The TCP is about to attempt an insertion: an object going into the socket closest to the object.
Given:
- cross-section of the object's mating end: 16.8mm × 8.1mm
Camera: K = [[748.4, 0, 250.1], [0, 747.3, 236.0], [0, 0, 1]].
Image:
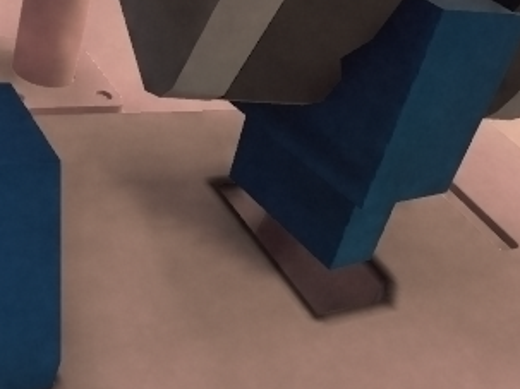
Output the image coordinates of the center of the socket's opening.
[306, 237]

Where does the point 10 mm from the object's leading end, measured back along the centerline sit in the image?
[336, 129]

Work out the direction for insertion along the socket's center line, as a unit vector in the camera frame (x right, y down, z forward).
[-0.32, 0.74, 0.59]

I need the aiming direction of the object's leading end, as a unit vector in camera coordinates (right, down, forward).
[-0.27, 0.80, 0.53]

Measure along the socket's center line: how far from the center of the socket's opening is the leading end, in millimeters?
3.6 mm

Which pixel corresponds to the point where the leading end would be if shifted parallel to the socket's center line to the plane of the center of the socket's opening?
[291, 241]

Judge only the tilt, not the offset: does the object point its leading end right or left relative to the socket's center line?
right

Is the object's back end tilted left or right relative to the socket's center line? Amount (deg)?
left, 4.3°

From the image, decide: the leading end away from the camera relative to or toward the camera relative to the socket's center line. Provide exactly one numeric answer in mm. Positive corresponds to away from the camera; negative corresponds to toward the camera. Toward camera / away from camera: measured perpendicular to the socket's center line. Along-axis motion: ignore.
-1.8

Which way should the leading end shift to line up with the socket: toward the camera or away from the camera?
away

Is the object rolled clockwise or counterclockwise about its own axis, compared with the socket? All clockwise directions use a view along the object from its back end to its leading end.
counterclockwise

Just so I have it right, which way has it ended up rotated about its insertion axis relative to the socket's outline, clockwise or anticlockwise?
Anticlockwise

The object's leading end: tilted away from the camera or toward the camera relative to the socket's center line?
toward

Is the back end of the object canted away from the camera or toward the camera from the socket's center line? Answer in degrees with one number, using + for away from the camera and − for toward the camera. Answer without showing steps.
3.7

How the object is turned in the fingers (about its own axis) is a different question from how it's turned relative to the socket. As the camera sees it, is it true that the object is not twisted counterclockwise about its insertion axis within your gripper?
No

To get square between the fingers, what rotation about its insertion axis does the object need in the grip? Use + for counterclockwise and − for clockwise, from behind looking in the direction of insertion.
-11.4°
